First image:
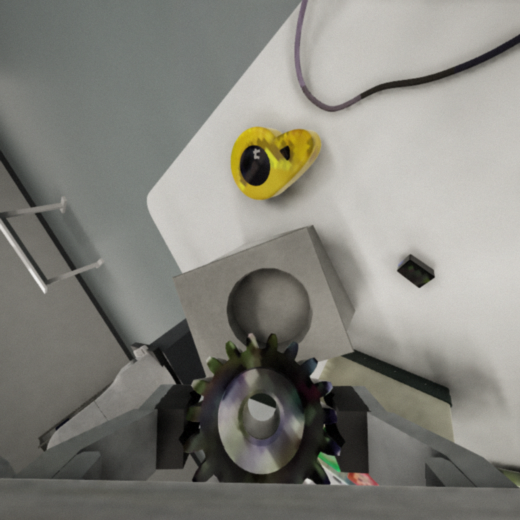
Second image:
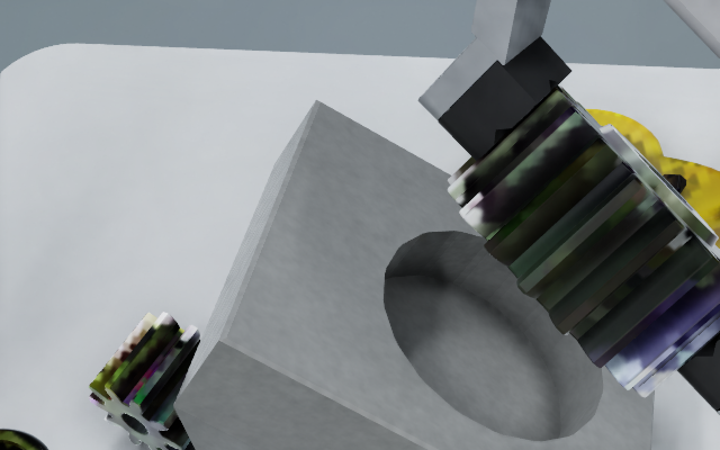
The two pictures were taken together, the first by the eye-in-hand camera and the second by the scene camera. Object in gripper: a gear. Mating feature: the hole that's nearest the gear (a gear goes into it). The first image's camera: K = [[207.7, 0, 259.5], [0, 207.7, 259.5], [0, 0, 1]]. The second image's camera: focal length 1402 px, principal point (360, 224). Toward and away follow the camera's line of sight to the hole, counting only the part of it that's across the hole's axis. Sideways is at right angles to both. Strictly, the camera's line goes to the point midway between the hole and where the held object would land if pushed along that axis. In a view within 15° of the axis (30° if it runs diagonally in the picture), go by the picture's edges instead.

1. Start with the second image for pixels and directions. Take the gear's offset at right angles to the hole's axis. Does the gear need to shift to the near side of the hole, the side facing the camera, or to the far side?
far

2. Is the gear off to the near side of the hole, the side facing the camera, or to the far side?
near

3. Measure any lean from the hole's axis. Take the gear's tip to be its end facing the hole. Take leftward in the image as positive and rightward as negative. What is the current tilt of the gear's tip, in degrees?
5°

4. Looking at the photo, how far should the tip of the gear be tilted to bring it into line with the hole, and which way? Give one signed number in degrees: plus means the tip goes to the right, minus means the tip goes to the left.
5°

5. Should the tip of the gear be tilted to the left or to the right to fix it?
The tip should be tilted to the right.

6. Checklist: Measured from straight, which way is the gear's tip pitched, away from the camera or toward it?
The tip is pitched 28° toward the camera.

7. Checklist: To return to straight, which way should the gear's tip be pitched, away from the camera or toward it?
The tip should be pitched 28° away from the camera.

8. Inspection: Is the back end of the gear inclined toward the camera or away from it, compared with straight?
The back end is inclined 28° away from the camera.
